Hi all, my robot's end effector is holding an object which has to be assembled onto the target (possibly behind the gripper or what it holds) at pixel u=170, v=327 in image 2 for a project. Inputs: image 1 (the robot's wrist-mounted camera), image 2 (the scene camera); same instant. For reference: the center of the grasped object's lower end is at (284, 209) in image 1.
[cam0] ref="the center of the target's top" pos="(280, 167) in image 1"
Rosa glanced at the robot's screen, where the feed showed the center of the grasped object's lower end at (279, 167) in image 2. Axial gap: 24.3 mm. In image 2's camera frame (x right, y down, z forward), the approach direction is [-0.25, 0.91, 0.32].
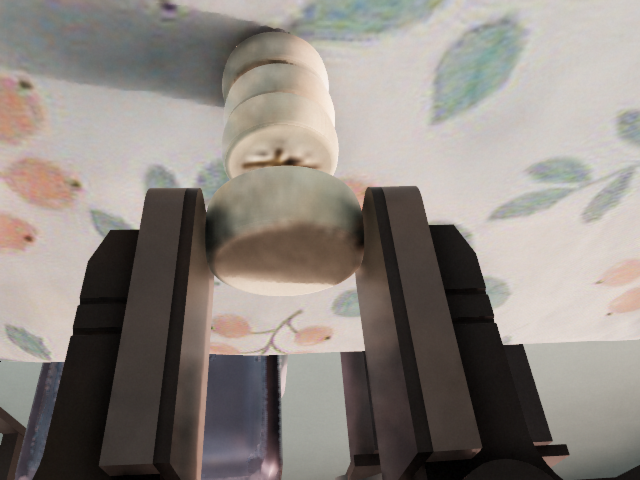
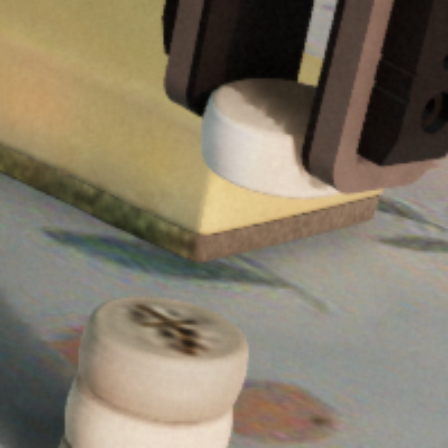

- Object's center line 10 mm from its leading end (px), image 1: (286, 264)
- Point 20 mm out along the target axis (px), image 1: (283, 244)
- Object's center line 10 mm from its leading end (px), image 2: (289, 107)
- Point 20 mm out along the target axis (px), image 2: (197, 204)
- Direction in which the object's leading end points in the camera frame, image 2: [-0.19, 0.90, 0.40]
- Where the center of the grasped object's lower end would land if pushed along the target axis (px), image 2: (246, 313)
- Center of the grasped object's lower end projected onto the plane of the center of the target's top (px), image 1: (280, 108)
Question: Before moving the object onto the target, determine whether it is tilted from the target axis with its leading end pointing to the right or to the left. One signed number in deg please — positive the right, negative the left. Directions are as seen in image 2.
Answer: 3.5
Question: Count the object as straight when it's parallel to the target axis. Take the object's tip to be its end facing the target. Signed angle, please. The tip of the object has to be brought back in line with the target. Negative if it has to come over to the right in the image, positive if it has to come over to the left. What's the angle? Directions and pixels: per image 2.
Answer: 3.5°
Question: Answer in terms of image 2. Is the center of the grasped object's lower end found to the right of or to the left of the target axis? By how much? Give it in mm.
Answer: Right, 10.6 mm
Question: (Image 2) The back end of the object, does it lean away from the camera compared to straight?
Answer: No
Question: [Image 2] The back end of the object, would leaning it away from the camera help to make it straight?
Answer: Yes
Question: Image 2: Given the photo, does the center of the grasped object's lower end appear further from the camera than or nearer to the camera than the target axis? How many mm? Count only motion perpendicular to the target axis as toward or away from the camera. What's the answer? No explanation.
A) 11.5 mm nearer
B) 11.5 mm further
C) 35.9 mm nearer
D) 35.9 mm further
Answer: B
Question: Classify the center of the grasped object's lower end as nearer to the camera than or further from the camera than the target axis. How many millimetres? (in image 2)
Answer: Further, 11.5 mm
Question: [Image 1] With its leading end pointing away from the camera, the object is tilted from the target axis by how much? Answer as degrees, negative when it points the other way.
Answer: -5.4
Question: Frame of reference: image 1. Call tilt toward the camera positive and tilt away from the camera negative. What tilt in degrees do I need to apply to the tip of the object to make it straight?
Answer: -5.4°
